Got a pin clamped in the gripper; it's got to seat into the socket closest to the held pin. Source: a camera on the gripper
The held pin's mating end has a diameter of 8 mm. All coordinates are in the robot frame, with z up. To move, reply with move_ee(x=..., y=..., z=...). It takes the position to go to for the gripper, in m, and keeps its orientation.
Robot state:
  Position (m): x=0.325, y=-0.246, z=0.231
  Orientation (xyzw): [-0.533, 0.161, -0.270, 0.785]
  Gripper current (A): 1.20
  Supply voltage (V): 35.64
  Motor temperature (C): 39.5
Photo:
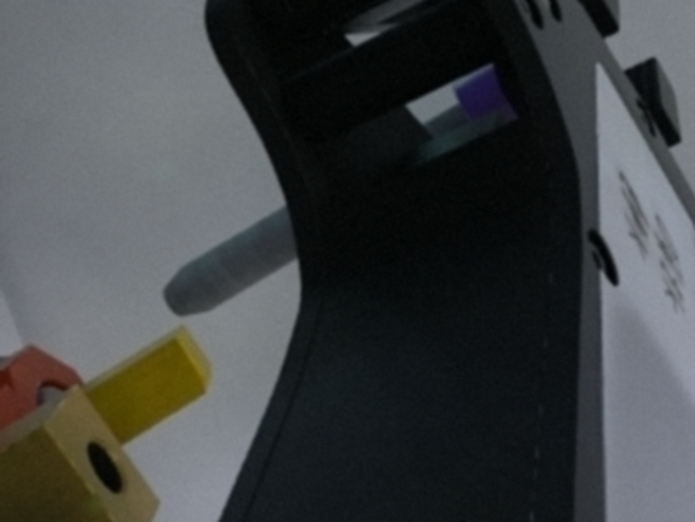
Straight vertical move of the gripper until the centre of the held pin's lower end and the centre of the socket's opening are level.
move_ee(x=0.325, y=-0.246, z=0.209)

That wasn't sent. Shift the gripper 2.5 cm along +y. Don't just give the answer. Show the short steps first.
Now at x=0.325, y=-0.246, z=0.231
Move by x=0.000, y=0.025, z=0.000
x: 0.325 + 0.000 = 0.325
y: -0.246 + 0.025 = -0.221
z: 0.231 + 0.000 = 0.231
Answer: move_ee(x=0.325, y=-0.221, z=0.231)
